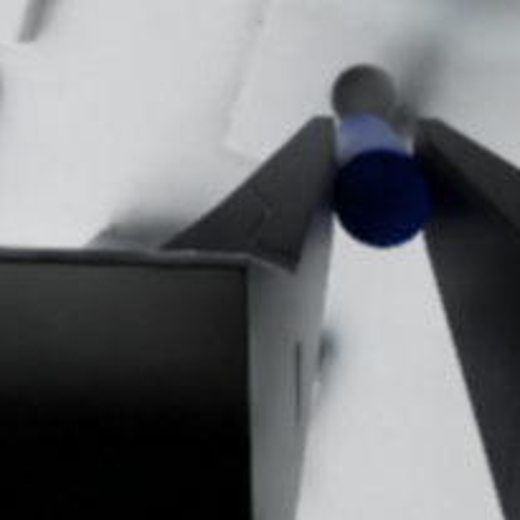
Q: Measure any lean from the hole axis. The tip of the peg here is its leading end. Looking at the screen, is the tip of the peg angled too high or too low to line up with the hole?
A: Too low
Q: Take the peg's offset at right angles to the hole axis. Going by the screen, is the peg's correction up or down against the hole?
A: The correction is up on the screen.
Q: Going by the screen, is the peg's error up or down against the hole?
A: The error is down on the screen.
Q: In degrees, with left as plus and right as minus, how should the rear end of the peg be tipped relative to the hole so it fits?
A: +3°
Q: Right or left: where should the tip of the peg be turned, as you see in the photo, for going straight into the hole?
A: right
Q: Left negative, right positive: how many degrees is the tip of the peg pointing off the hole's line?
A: -3°
